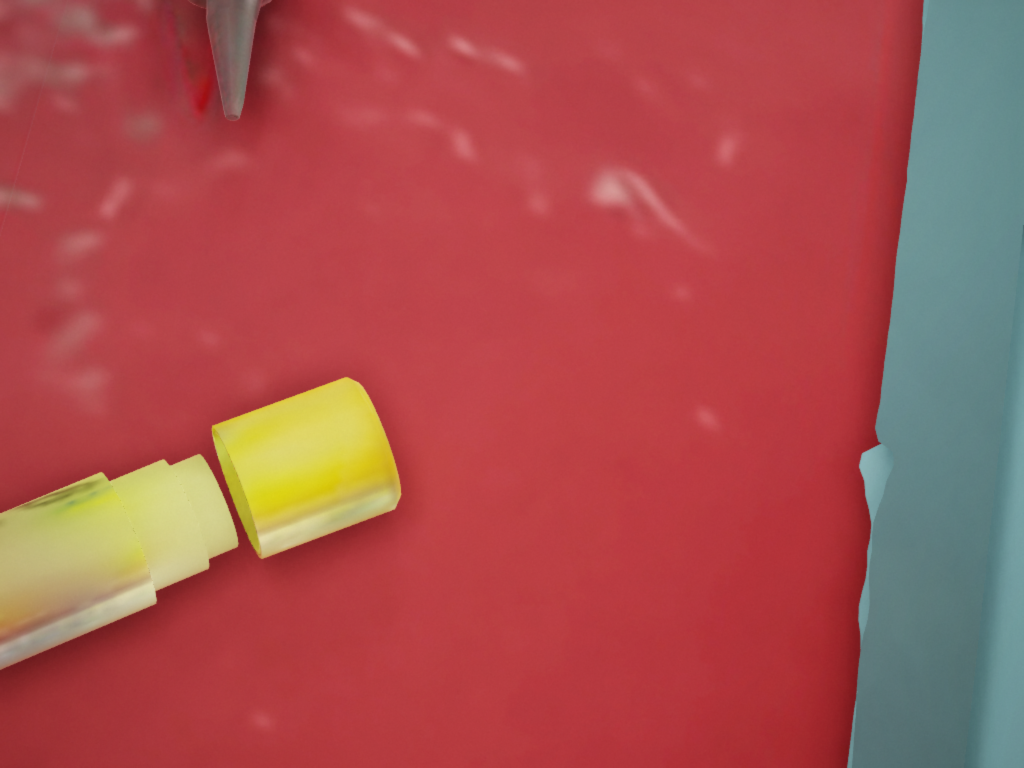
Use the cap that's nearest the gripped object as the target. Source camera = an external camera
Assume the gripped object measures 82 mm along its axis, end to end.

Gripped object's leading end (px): [217, 500]
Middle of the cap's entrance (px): [237, 492]
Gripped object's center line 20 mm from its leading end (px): [109, 545]
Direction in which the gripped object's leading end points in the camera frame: [0.90, -0.37, 0.23]
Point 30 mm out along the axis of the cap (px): [69, 554]
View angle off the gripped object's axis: 82 deg
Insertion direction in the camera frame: [0.92, -0.34, 0.19]
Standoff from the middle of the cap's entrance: 3.3 mm
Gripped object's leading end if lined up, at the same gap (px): [218, 499]
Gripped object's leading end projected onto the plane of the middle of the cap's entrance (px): [236, 493]
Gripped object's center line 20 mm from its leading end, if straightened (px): [106, 541]
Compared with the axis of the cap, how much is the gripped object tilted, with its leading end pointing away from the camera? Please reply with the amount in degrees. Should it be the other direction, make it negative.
2
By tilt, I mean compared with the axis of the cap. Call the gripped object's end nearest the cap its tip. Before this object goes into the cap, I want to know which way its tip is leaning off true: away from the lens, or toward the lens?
Away from the lens
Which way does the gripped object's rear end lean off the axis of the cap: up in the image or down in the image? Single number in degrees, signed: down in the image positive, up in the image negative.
2
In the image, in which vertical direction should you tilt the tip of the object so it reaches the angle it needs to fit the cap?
Down
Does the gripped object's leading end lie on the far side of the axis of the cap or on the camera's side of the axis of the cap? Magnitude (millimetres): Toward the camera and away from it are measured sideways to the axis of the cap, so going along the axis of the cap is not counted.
2.3 mm to the far side
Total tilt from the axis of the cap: 3 deg
